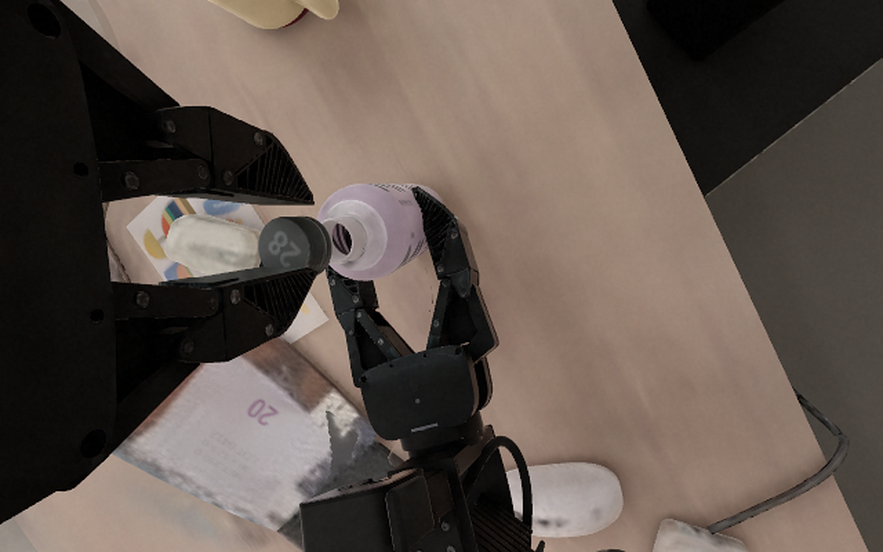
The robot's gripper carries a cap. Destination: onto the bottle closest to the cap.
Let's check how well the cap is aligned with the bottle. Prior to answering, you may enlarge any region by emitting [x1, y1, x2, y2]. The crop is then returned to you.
[250, 210, 390, 350]
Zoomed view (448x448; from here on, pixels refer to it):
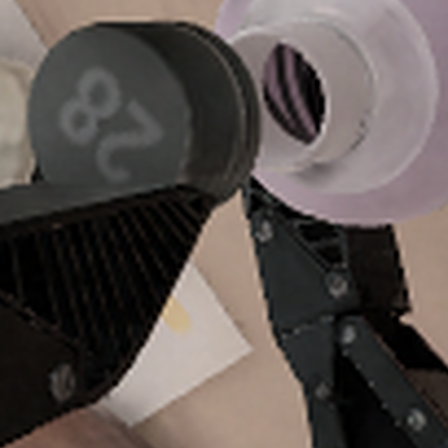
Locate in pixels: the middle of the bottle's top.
(266,101)
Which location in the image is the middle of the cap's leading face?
(179,119)
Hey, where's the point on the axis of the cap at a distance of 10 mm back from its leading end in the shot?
(137,122)
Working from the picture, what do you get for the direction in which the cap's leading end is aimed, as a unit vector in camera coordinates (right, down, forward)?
[0.30, -0.11, 0.95]
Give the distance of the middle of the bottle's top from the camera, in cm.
22.5 cm
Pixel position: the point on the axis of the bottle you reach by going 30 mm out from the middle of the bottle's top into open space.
(172,128)
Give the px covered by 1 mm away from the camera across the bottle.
5.3
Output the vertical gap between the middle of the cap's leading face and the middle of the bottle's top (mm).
20
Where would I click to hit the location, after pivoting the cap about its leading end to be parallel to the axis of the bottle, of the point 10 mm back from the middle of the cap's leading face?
(143,129)
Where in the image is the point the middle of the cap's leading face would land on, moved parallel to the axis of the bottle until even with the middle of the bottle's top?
(242,102)
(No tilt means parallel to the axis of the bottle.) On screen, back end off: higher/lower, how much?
Higher, 7°
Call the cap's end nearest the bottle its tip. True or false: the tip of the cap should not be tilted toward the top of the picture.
False
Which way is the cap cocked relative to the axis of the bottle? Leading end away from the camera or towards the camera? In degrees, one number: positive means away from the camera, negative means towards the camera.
-4
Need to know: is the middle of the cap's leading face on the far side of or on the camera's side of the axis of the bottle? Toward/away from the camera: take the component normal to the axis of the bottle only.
Far side
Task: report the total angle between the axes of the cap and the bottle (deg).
8
